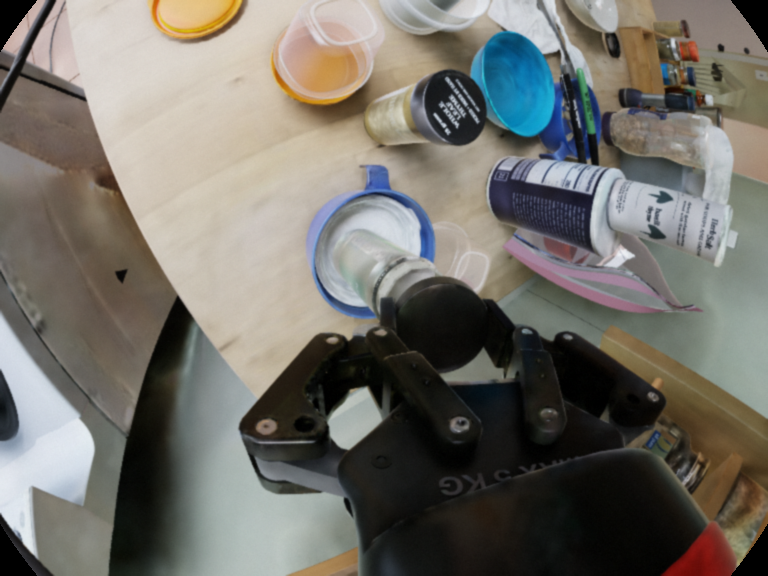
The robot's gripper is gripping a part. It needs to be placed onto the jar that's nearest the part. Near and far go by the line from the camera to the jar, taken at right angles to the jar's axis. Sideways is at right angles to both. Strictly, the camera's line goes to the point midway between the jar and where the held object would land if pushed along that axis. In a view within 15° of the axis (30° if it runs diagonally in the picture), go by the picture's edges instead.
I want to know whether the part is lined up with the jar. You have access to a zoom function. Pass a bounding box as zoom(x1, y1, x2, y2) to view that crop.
zoom(350, 220, 510, 380)
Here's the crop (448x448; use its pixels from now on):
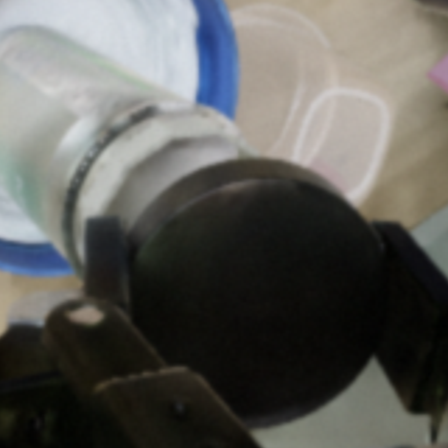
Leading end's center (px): (246,285)
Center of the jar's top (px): (187,226)
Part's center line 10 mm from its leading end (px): (257,308)
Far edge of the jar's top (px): (245,272)
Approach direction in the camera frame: [-0.42, -0.36, 0.83]
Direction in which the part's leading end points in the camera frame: [-0.03, -0.31, 0.95]
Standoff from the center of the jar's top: 25 mm
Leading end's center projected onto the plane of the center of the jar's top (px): (180,233)
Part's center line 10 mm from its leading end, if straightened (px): (277,309)
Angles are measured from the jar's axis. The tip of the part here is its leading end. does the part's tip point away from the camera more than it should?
yes
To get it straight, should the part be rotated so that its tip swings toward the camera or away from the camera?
Toward the camera
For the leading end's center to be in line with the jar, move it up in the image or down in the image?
Up
